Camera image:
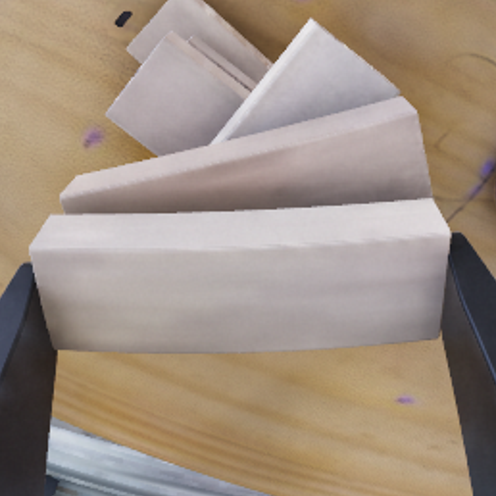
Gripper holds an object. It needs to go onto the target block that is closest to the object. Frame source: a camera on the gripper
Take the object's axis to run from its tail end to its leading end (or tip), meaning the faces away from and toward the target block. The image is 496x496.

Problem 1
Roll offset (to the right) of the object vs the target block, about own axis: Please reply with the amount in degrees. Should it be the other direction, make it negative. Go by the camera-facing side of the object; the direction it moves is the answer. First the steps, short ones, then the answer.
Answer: Across its leading end, its midline runs from (61, 264) to (428, 250)
Matched to the target block, that would run from (70, 293) to (426, 218)
So it's rolled about 11° to the right
So: 11
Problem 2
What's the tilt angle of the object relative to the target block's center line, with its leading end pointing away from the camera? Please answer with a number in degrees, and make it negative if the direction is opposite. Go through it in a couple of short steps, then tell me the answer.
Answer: Leading end at (242, 263)
10 mm back along its center line: (240, 290)
If it were straight, that would be at (240, 287)
The difference has a component of 4.0 px further from the camera
At about 4.63 px/mm, that's 4.0 / 4.63 = 0.9 mm
Its tail end leans asin(0.9 / 10) = 5° that way, so its leading end points nearer to the camera
So: -5
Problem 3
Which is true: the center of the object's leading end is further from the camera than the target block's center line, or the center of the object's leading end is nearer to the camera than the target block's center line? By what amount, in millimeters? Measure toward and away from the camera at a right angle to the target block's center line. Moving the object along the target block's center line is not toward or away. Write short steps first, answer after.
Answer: Leading end at (242, 263), target block at (247, 213)
Gap along the axis ≈ 5.1 mm
Pushed straight on, it lands at (243, 252)
Its miss has a component of 39.2 px further from the camera
Scale that way ≈ 4.42 px/mm
Offset = 39.2 / 4.42 = 8.9 mm
So: Further, 8.9 mm
